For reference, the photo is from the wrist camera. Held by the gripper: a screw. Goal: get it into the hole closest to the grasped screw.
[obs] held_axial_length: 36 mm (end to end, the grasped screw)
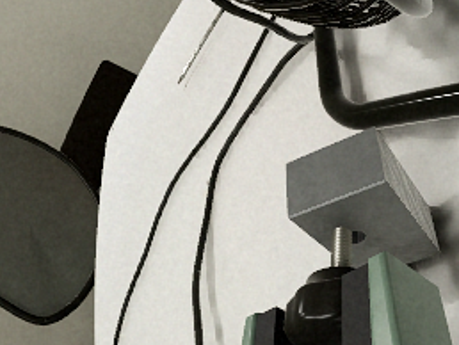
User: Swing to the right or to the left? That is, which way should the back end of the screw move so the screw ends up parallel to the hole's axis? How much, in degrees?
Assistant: Right, 6.4°
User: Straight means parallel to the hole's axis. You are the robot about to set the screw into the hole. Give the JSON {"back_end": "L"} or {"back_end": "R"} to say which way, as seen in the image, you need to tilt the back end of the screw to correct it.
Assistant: {"back_end": "R"}
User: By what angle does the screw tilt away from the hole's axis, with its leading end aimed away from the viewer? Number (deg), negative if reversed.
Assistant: 8.4
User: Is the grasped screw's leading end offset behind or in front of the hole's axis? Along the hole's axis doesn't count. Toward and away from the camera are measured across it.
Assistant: In front
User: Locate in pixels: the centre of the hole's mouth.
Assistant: (353, 237)
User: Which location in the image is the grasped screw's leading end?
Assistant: (341, 233)
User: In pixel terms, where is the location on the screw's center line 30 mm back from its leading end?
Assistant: (339, 329)
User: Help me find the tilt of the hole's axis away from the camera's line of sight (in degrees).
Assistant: 60.1°
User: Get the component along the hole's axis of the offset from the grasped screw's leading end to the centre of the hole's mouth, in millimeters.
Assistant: 1.6 mm
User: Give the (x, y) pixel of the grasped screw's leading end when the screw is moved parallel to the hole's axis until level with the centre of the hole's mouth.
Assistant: (341, 228)
